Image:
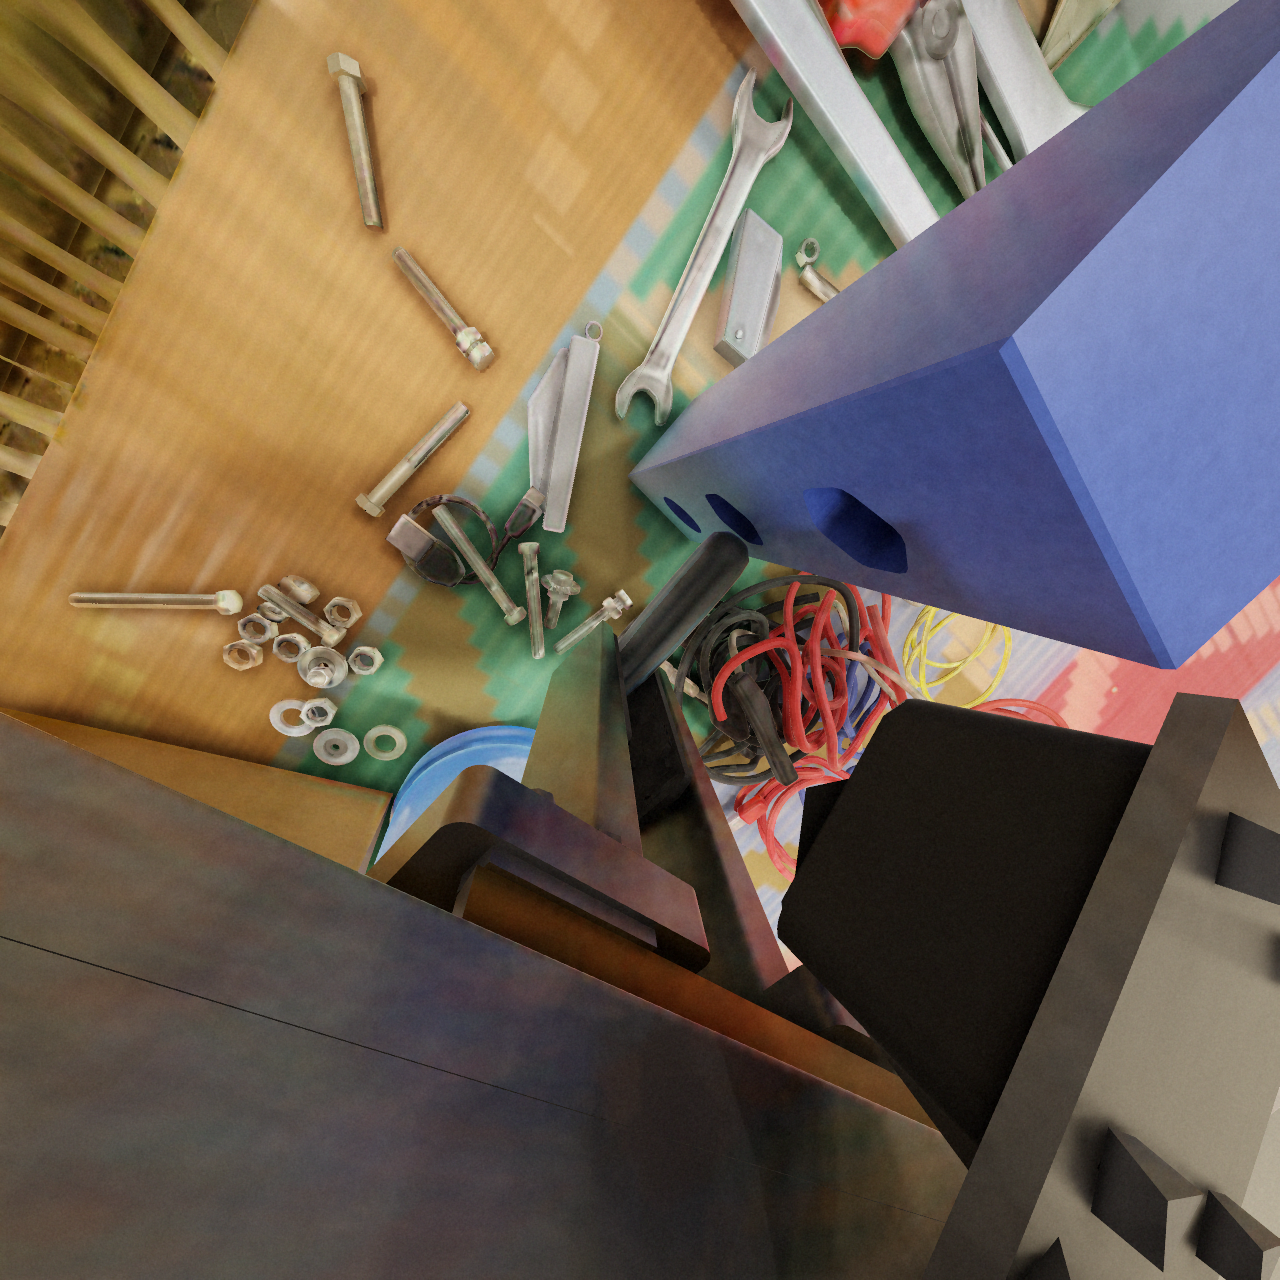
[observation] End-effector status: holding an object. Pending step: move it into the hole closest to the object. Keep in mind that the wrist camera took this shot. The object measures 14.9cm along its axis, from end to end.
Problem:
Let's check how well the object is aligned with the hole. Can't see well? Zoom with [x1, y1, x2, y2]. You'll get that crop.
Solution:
[570, 440, 790, 660]
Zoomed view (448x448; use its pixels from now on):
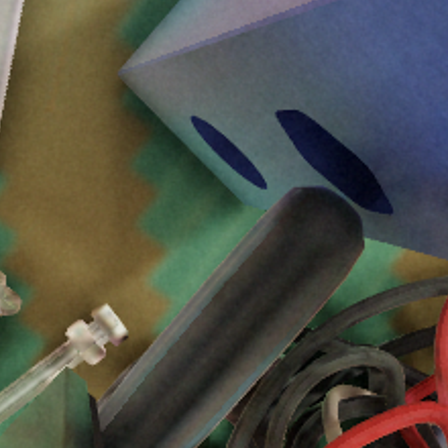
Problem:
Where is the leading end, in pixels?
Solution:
(341, 202)
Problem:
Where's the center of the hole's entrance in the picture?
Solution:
(333, 162)
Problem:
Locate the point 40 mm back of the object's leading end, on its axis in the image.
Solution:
(154, 420)
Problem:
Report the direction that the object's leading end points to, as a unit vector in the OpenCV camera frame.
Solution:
[0.65, -0.76, -0.06]
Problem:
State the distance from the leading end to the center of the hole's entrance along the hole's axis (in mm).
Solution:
2 mm
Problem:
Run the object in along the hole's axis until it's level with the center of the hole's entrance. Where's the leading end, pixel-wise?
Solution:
(353, 190)
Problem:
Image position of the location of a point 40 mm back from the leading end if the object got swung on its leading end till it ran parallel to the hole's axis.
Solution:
(148, 414)
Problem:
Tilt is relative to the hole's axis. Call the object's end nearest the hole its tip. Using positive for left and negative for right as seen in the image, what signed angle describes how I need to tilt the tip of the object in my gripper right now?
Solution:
-2°
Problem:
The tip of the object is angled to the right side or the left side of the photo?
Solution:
It is angled to the left side.
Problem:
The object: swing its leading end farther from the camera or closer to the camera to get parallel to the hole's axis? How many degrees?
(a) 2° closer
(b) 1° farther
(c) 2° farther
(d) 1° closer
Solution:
a
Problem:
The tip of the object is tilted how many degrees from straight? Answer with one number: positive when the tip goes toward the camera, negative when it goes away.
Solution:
-2°
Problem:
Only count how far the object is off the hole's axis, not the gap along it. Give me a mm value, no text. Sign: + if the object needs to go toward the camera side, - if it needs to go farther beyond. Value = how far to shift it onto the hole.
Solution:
4
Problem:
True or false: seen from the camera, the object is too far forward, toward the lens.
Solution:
False
